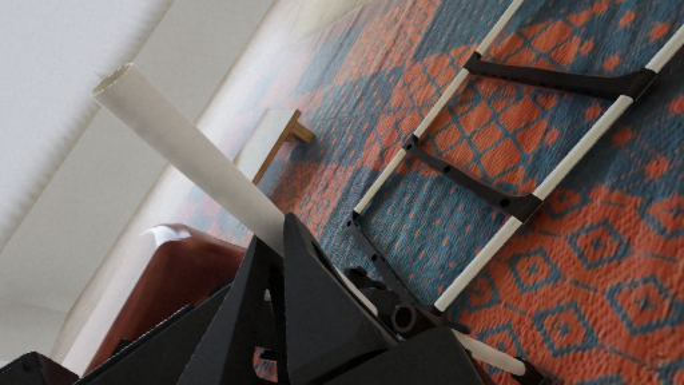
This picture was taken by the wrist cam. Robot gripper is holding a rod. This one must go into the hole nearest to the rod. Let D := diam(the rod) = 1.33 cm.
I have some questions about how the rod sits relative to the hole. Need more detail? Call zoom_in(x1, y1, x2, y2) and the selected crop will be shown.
zoom_in(320, 230, 460, 370)
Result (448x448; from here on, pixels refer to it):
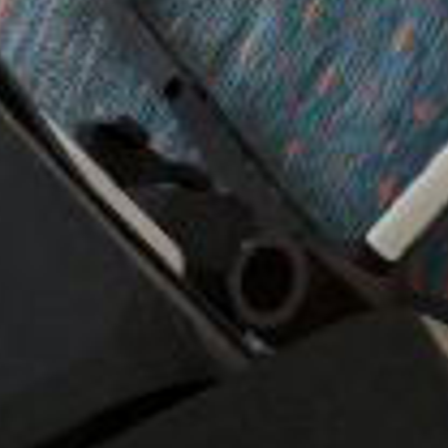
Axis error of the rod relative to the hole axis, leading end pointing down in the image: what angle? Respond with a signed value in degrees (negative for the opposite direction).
+10
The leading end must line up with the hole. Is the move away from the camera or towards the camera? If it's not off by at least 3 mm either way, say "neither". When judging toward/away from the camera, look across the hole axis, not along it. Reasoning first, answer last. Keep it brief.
Leading end at (150, 268), hole at (267, 279)
Gap along the axis ≈ 26.1 mm
Pushed straight in, it lands at (233, 302)
Its miss has a component of 24.6 px away from the camera
Scale that way ≈ 3.89 px/mm
Offset = 24.6 / 3.89 = 6.3 mm
=> Towards
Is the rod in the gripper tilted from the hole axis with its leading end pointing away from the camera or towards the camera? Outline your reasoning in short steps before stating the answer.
If it were straight, the rod would be seen about 45° from end-on
It's seen about 28° from end-on
Its back end leans 45 - 28 = 17° towards the camera, so its leading end points away from the camera
=> Away
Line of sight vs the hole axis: 39 degrees
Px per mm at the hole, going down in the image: 5.0
